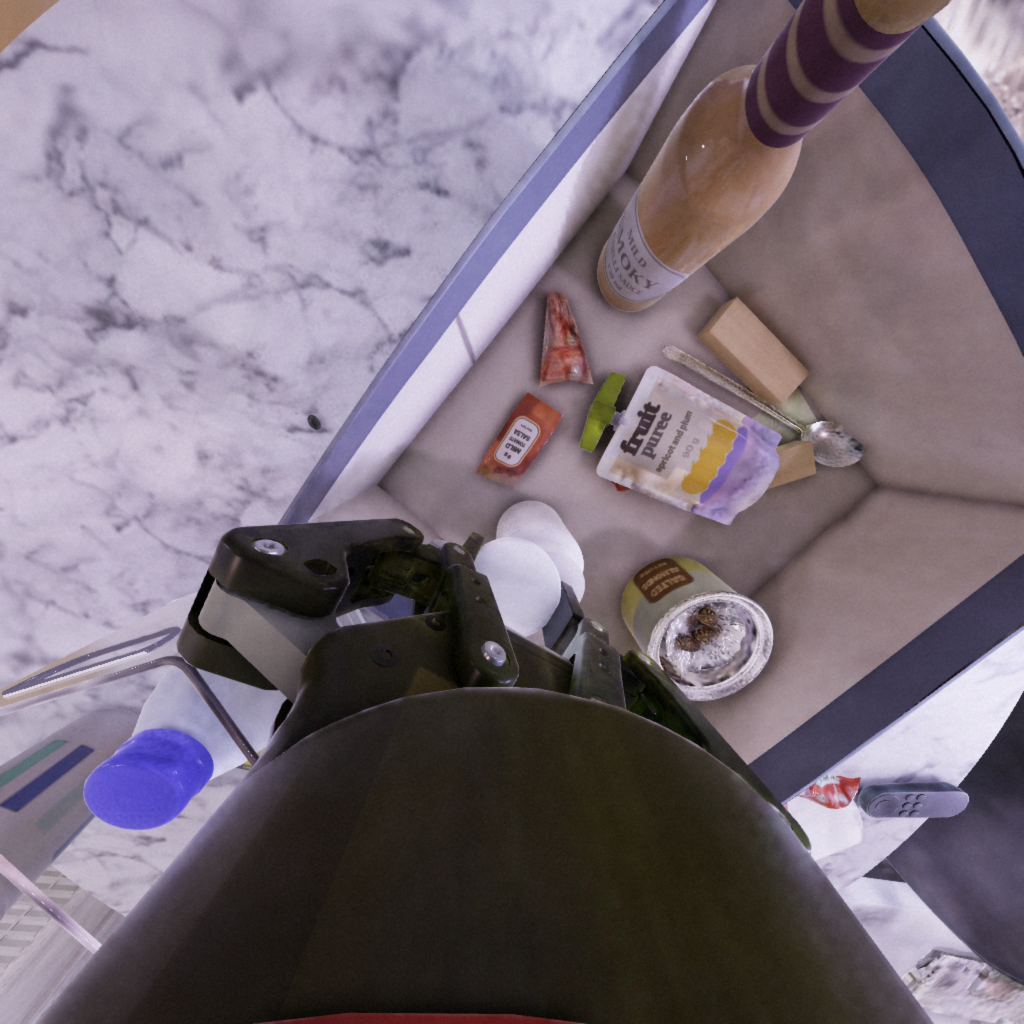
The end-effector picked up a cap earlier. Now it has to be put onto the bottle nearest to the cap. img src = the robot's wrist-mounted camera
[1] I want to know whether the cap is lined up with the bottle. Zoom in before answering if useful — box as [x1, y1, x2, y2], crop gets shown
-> [320, 400, 600, 680]
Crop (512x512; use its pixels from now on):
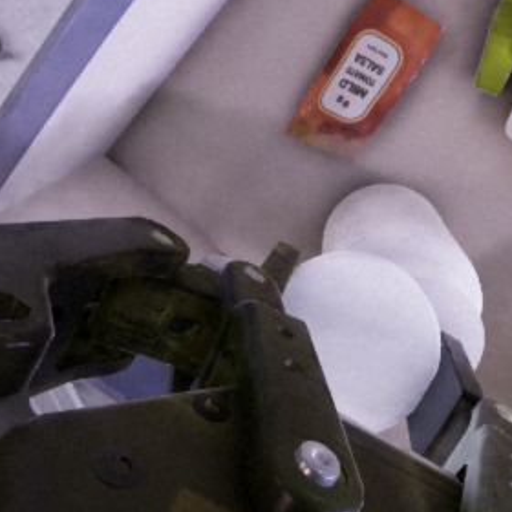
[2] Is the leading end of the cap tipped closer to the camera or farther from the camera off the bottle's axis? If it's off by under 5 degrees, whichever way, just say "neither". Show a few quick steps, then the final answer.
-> Leading end at [348, 335]
10 mm back along its center line: [349, 347]
If it were straight, that would be at [349, 354]
The difference has a component of 6.5 px closer to the camera
At about 3.55 px/mm, that's 6.5 / 3.55 = 1.8 mm
Its rear end leans asin(1.8 / 10) = 10° that way, so its leading end points farther from the camera
So: Farther
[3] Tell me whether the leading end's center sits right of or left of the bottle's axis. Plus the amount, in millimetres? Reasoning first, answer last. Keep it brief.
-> Leading end at [348, 335], bottle at [413, 343]
Gap along the axis ≈ 6.7 mm
Pushed straight on, it lands at [347, 324]
Its miss has a component of 61.8 px left
Scale that way ≈ 3.52 px/mm
Offset = 61.8 / 3.52 = 17.6 mm
So: Left, 17.6 mm
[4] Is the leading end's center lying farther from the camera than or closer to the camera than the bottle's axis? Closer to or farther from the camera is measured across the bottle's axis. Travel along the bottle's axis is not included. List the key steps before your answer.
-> Leading end at [348, 335], bottle at [413, 343]
Gap along the axis ≈ 6.7 mm
Pushed straight on, it lands at [347, 324]
Its miss has a component of 31.2 px closer to the camera
Scale that way ≈ 3.19 px/mm
Offset = 31.2 / 3.19 = 9.8 mm
So: Closer
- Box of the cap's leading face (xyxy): [261, 250, 433, 419]
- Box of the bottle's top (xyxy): [342, 277, 484, 405]
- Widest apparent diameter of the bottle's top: 143 px
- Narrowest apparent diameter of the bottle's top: 127 px
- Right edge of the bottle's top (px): [484, 330]
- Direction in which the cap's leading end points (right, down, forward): [-0.03, -0.08, 1.00]
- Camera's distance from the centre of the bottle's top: 17.2 cm
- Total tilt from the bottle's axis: 11 degrees
